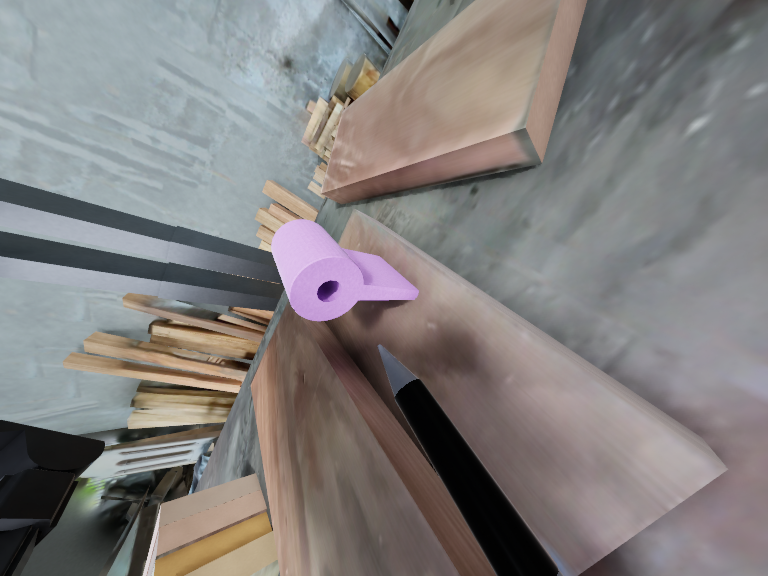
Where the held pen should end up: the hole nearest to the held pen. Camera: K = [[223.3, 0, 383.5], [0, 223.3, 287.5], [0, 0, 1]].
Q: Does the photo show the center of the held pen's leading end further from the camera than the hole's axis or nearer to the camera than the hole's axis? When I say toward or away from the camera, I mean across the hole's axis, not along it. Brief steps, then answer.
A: Leading end at (379,345), hole at (329,291)
Gap along the axis ≈ 28.6 mm
Pushed straight in, it lands at (340,290)
Its miss has a component of 4.6 px further from the camera
Scale that way ≈ 2.2 px/mm
Offset = 4.6 / 2.2 = 2.1 mm
Answer: further
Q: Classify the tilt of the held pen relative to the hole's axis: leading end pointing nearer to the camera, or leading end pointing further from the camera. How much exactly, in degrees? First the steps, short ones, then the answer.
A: If it were straight, the held pen would be seen about 56° from end-on
It's seen about 59° from end-on
Its tail end leans 59 - 56 = 3° further from the camera, so its leading end points nearer to the camera
Answer: 3° nearer
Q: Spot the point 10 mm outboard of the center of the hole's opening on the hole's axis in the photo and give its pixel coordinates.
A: (340,308)
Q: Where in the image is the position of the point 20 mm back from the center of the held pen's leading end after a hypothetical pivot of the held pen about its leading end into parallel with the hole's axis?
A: (425,412)
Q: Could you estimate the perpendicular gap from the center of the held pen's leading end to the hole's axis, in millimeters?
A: 4.1
